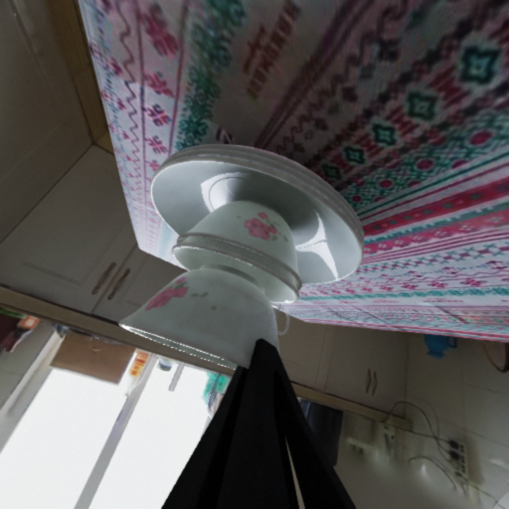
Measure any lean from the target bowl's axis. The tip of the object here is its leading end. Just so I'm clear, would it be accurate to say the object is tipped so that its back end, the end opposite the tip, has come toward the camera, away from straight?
Yes

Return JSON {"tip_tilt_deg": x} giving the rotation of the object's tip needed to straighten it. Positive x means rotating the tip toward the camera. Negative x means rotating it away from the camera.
{"tip_tilt_deg": 9}
